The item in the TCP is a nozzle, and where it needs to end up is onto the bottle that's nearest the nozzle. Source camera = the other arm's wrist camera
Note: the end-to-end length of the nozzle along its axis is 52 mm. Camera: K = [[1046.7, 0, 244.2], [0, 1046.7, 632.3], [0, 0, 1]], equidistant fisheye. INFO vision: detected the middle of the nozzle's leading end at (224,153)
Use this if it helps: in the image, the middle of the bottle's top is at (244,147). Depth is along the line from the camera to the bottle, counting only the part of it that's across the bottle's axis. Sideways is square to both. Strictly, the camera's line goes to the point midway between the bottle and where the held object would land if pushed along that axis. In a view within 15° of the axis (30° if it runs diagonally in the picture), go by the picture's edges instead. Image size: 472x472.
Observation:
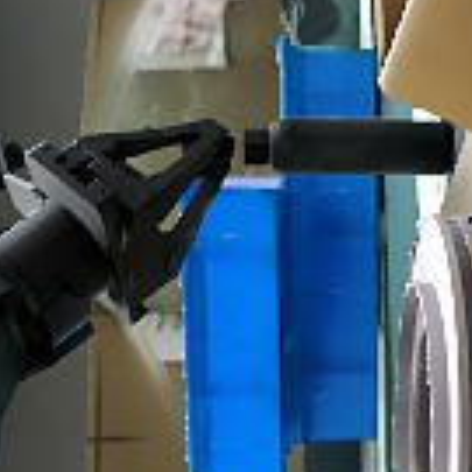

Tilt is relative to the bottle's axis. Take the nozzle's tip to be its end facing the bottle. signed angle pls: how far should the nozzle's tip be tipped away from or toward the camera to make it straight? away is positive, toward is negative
+21°

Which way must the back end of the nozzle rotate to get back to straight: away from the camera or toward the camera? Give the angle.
Toward the camera, 21°

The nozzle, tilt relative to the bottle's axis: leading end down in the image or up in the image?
down

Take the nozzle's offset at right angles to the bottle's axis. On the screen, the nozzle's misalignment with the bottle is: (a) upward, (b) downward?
(b) downward

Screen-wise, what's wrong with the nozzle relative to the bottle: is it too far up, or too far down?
It's too far down on the screen.

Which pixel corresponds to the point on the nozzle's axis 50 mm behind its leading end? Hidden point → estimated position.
(147,129)

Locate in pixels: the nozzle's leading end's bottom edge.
(218,175)

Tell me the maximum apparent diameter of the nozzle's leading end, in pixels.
46 px

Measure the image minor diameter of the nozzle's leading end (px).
18 px

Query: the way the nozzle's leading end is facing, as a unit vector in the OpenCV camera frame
[0.88, 0.42, -0.20]

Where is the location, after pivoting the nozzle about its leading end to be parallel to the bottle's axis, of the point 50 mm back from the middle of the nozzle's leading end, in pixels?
(134,156)

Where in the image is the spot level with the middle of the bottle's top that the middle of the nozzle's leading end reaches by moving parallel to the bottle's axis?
(245,152)
